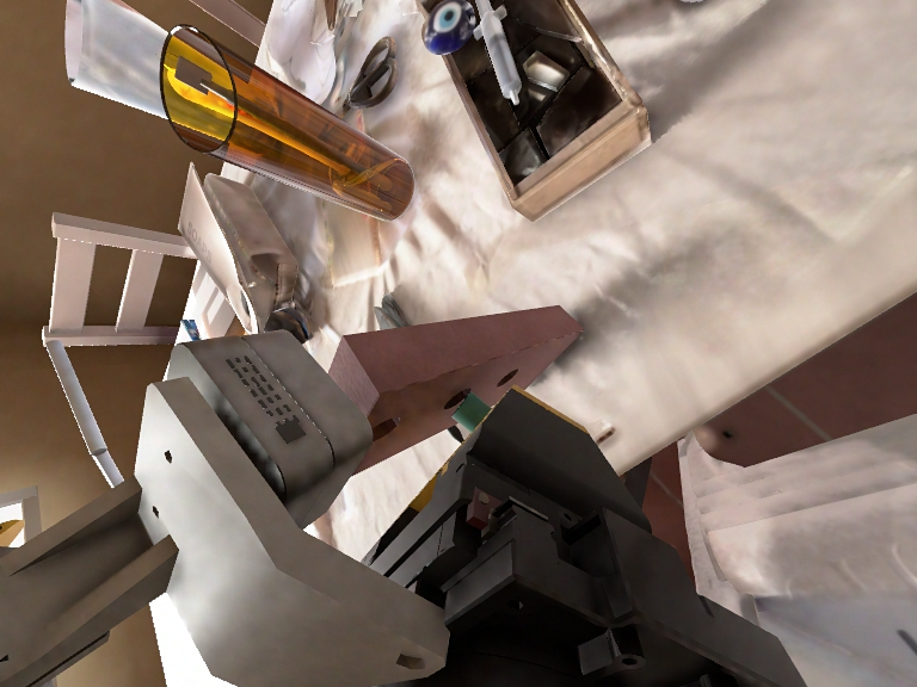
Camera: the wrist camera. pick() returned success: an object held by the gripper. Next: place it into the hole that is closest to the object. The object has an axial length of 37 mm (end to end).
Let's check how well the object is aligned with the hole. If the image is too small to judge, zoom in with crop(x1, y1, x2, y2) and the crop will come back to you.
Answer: crop(390, 350, 510, 470)
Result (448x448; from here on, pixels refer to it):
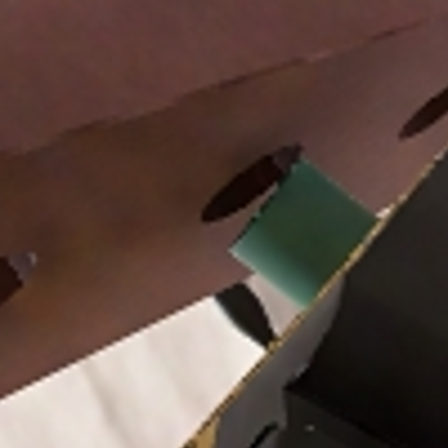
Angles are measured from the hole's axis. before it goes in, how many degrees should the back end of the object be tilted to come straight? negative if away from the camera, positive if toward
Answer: +14°
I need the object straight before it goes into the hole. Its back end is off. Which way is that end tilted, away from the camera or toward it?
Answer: Away from the camera.
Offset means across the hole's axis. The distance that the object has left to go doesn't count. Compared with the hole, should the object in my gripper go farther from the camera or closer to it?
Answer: It should go farther from the camera.
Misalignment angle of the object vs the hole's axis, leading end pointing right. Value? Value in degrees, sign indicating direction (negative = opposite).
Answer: -15
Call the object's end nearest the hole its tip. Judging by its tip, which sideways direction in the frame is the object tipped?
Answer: Left
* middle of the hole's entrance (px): (252, 183)
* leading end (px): (264, 201)
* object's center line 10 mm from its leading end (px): (327, 251)
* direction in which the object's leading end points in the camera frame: [-0.78, -0.61, 0.11]
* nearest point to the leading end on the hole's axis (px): (276, 216)
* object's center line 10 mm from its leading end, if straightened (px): (312, 265)
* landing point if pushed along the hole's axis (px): (239, 167)
